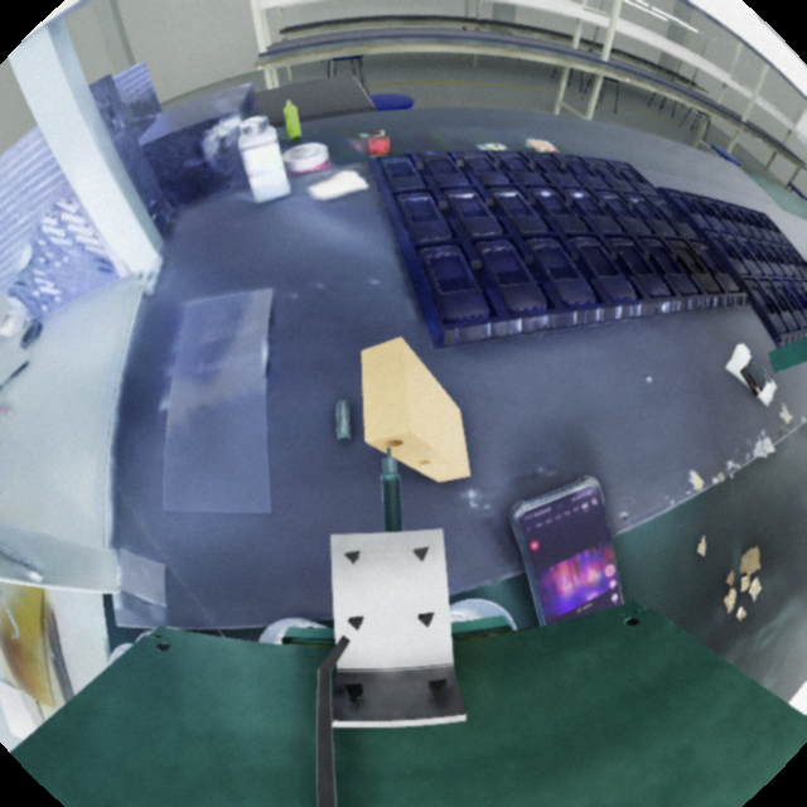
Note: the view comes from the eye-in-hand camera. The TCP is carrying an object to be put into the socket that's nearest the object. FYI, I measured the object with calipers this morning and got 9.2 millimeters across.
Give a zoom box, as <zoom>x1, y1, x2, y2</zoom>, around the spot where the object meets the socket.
<zoom>320, 410, 450, 540</zoom>
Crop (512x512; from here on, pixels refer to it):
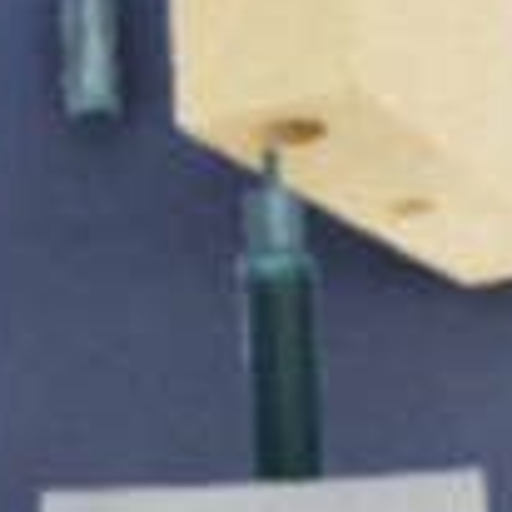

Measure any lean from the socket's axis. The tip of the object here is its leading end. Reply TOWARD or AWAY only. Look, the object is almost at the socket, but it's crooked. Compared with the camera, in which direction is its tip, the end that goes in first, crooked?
TOWARD

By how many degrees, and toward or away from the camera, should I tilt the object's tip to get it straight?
14 degrees, away from the camera.

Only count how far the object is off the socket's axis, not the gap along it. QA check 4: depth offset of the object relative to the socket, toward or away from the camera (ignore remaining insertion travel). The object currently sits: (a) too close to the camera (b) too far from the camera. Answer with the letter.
a

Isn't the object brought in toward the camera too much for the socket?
Yes

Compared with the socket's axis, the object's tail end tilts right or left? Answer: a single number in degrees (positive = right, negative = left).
-1

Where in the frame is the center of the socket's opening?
(289, 132)

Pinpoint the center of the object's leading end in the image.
(269, 147)

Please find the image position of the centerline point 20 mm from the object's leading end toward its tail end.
(279, 303)

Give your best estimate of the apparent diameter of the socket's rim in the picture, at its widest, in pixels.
77

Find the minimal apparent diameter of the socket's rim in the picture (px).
26

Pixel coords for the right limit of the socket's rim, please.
(328, 129)

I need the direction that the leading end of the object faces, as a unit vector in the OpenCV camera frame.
[-0.06, -0.98, 0.21]

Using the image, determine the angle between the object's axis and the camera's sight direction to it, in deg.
85

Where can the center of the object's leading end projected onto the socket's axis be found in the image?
(290, 153)

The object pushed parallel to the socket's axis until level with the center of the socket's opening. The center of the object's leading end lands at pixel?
(268, 126)
